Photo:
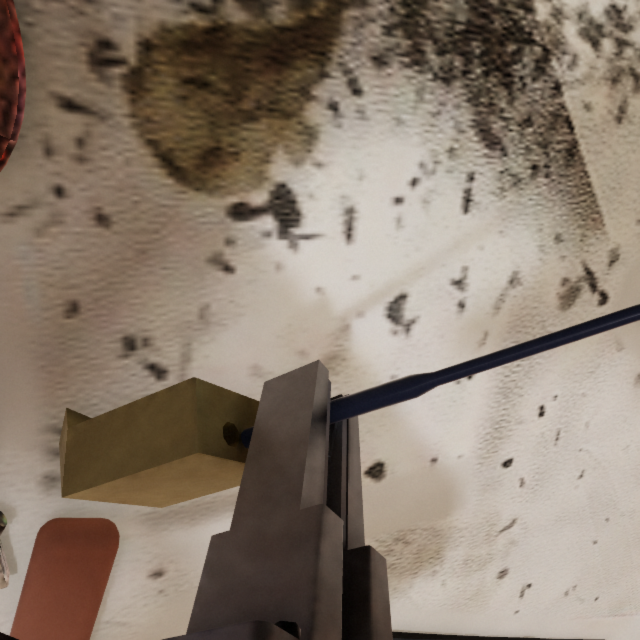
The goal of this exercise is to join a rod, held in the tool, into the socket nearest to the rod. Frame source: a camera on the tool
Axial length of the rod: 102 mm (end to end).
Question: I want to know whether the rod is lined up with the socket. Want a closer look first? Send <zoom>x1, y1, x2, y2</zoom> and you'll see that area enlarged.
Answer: <zoom>180, 380, 280, 480</zoom>
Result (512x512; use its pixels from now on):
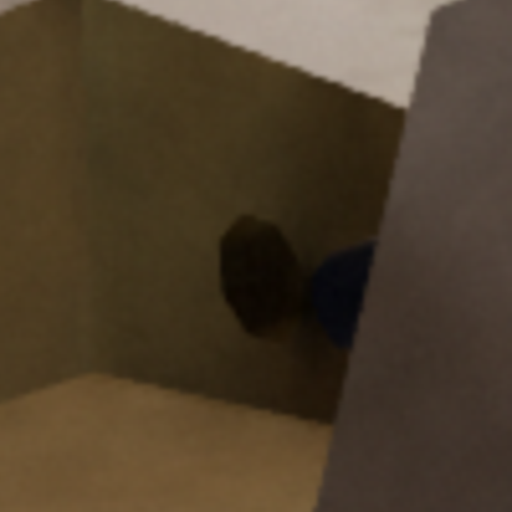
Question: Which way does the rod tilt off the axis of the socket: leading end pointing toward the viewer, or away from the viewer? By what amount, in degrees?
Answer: Away, 0.3 deg
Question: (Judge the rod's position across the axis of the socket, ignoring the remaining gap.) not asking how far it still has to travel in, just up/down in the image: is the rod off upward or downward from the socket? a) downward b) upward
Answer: a
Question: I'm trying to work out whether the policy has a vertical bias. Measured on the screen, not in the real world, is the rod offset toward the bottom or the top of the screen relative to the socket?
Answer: Bottom
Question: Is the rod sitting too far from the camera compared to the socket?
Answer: Yes
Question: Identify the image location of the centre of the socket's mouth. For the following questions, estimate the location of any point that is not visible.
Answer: [262, 278]
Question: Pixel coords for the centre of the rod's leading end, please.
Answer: [344, 303]
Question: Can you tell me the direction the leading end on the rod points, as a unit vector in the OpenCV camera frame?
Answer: [-0.84, 0.34, 0.42]
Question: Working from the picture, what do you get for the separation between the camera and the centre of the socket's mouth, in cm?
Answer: 14.0 cm
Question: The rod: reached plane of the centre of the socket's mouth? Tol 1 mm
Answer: Yes
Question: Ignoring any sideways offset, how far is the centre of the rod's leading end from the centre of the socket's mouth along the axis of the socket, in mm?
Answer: 0.7 mm
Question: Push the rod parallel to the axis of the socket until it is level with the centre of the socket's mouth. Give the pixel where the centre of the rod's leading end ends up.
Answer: [333, 306]
